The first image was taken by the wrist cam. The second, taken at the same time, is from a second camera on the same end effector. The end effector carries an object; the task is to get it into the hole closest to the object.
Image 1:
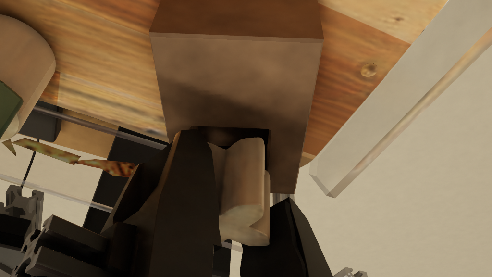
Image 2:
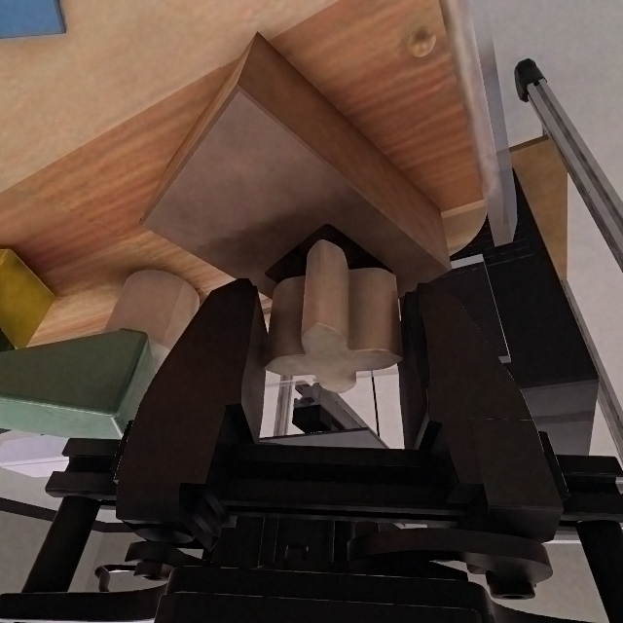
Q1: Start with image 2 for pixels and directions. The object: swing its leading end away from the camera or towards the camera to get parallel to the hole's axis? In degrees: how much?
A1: away, 1 deg
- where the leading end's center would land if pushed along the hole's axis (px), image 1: (230,157)
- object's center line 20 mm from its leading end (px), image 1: (225,214)
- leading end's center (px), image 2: (332,283)
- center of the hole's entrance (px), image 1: (230,153)

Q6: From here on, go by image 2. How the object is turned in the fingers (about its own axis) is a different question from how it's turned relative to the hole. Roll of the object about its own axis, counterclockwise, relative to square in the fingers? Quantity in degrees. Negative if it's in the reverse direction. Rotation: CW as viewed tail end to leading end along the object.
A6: -35

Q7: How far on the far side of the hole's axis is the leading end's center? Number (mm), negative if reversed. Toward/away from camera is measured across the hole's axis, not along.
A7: 1.5
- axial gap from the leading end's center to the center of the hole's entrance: 2.2 mm

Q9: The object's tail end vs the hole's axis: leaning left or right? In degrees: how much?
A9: right, 1 deg
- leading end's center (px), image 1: (229,162)
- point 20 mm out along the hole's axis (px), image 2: (324,335)
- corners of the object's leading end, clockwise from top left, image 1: (184,141), (263,136), (270,181), (201,185)
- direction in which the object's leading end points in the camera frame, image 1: [0.04, -0.74, 0.67]
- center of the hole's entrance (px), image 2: (327,273)

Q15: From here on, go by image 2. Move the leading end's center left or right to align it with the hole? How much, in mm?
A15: left, 1.5 mm

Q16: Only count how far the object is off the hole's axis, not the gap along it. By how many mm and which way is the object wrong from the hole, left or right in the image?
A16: 1.5 mm right

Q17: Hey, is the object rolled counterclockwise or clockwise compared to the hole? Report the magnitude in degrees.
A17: counterclockwise, 9 deg

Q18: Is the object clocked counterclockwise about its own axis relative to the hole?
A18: yes
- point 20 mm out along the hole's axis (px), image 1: (226,203)
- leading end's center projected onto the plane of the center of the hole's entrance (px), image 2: (333,277)
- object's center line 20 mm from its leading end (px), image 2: (331,347)

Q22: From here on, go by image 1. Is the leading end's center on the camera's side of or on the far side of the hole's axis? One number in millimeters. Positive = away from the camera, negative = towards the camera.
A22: 2.1
